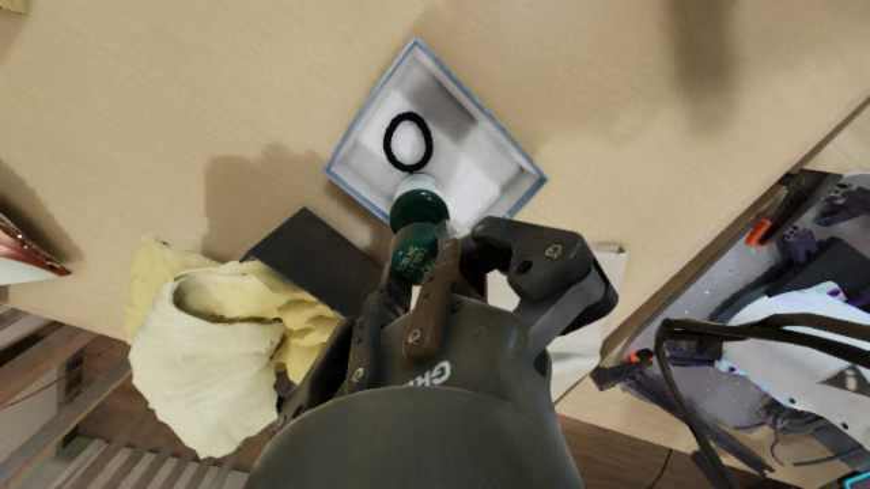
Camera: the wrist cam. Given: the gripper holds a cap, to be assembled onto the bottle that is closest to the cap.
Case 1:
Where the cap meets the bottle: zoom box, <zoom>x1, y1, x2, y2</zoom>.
<zoom>350, 190, 490, 330</zoom>
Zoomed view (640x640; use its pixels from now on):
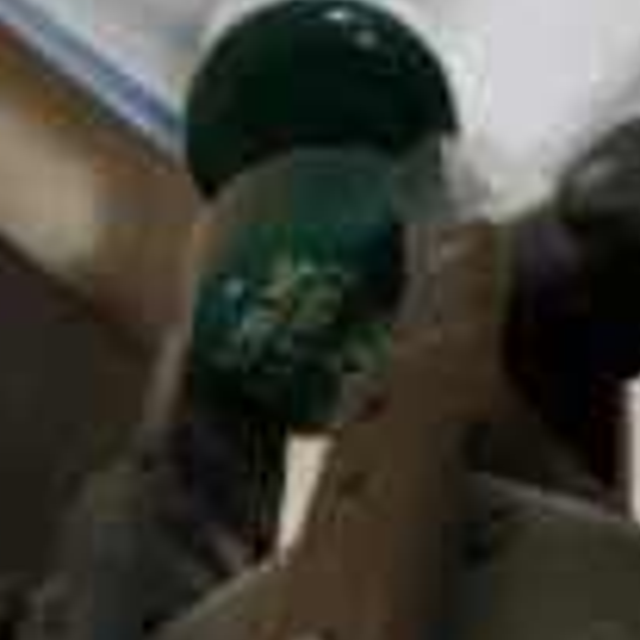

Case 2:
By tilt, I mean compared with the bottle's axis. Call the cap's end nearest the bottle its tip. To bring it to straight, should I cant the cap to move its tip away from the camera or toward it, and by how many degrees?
Tip away from the camera, 10.8°

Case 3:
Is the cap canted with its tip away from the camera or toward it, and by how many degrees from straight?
Tip toward the camera, 10.8°

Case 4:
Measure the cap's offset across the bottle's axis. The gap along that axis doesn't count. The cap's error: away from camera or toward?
Away from the camera.

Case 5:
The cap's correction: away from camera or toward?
Toward the camera.

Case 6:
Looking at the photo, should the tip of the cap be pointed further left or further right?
It should be pointed further right.

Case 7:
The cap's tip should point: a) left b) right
b
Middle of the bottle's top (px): (320, 191)
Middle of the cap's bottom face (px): (320, 261)
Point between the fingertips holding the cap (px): (345, 281)
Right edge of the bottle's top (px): (416, 192)
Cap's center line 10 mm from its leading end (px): (331, 304)
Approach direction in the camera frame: [-0.05, -0.43, 0.90]

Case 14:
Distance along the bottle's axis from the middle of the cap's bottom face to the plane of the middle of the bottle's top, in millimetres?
Can't tell exactly from this far: about 7 to 28 mm. A closer look would settle it.
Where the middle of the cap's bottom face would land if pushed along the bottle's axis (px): (321, 201)
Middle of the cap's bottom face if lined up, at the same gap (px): (320, 250)
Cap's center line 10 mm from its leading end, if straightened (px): (320, 293)
